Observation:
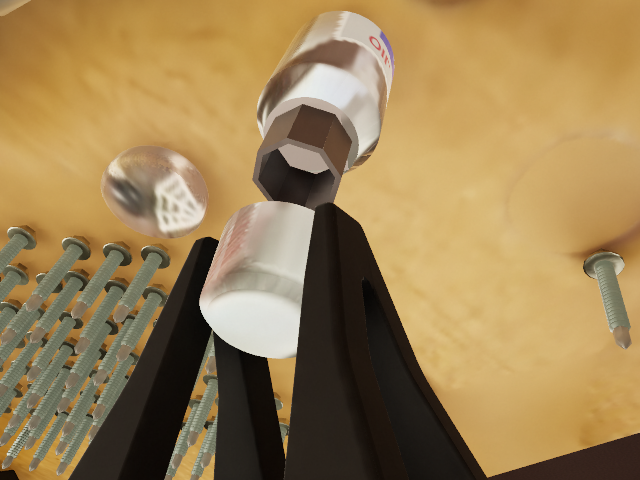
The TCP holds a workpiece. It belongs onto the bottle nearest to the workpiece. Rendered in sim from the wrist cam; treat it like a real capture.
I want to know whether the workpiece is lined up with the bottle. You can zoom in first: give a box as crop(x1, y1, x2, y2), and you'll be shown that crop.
crop(130, 100, 440, 410)
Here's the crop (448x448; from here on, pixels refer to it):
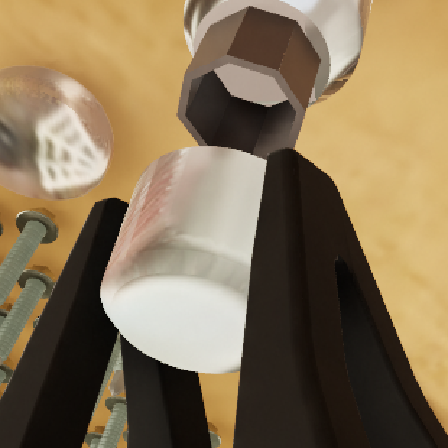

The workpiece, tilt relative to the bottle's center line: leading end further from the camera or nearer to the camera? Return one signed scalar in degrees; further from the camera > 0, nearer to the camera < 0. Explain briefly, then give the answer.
Leading end at [225, 212]
20 mm back along its center line: [193, 324]
If it were straight, that would be at [188, 314]
The difference has a component of 7.8 px further from the camera
At about 4.86 px/mm, that's 7.8 / 4.86 = 1.6 mm
Its back end leans asin(1.6 / 20) = 5° that way, so its leading end points nearer to the camera
Final answer: -5

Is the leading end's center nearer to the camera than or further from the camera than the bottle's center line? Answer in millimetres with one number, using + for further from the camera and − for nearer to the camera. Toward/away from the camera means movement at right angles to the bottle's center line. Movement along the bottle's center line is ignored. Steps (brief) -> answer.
Leading end at [225, 212], bottle at [239, 114]
Gap along the axis ≈ 19.9 mm
Pushed straight on, it lands at [253, 134]
Its miss has a component of 13.7 px further from the camera
Scale that way ≈ 4.86 px/mm
Offset = 13.7 / 4.86 = 2.8 mm
Final answer: 2.8

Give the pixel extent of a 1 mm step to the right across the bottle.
6.2

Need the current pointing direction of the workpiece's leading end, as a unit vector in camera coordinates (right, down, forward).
[0.16, -0.72, 0.68]

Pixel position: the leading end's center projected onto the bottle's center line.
[208, 191]
